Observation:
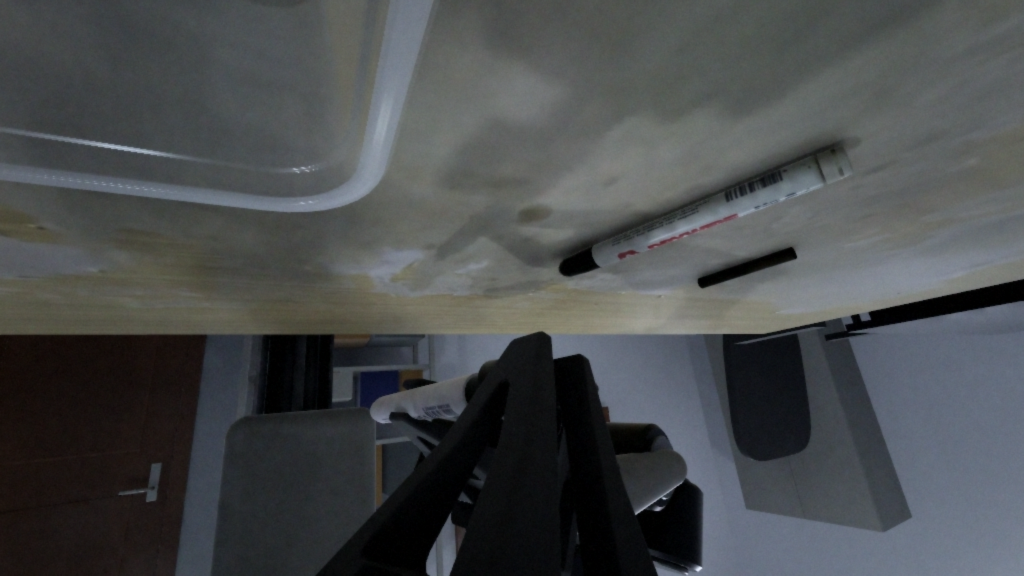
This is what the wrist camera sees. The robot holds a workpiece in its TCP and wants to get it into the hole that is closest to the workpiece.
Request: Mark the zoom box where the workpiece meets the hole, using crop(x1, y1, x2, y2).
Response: crop(430, 330, 540, 440)
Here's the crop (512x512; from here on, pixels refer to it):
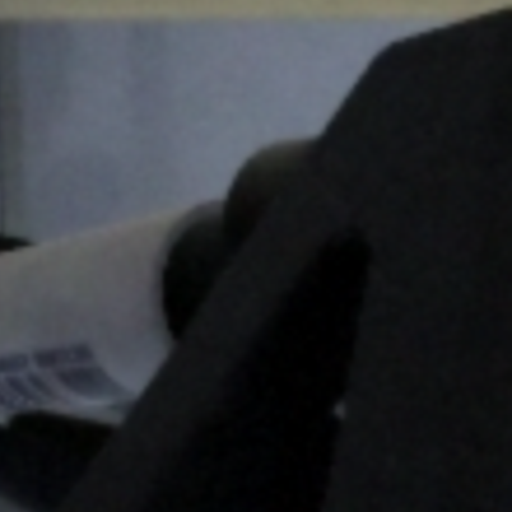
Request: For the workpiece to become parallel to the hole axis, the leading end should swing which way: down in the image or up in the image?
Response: Down
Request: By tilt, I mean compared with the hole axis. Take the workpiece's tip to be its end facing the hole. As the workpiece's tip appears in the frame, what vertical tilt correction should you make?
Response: Tip tilted down
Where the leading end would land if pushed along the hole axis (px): [227, 236]
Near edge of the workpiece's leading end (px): [218, 235]
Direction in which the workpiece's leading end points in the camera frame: [-0.55, 0.20, 0.81]
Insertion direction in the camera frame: [-0.58, 0.29, 0.76]
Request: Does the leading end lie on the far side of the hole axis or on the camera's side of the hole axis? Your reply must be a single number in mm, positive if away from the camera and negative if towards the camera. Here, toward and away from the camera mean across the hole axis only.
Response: 0.3
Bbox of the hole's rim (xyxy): [163, 212, 300, 376]
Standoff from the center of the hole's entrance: 8.7 mm
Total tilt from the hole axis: 6 deg
